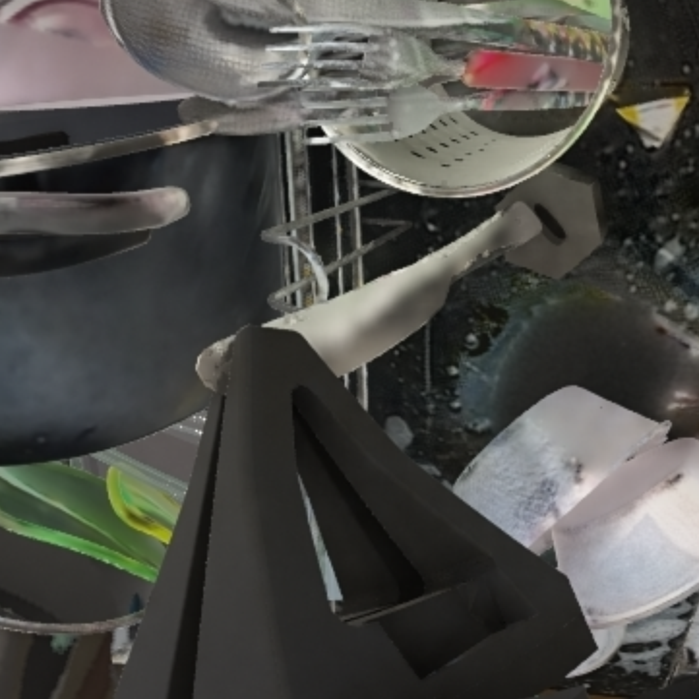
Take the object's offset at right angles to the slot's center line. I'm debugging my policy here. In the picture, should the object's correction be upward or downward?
Downward

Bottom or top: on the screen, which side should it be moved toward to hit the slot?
bottom

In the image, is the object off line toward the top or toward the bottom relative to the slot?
Toward the top

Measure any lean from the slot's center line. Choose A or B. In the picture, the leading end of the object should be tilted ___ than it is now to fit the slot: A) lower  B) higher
B

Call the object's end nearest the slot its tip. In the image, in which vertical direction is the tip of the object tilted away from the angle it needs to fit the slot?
Down

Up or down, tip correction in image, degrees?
Up 2.3°

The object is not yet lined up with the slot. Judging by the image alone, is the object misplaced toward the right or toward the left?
Toward the left

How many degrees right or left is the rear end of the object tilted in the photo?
3.1° left.

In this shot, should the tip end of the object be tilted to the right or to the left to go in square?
It should be tilted to the left.

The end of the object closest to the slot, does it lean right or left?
It leans right.
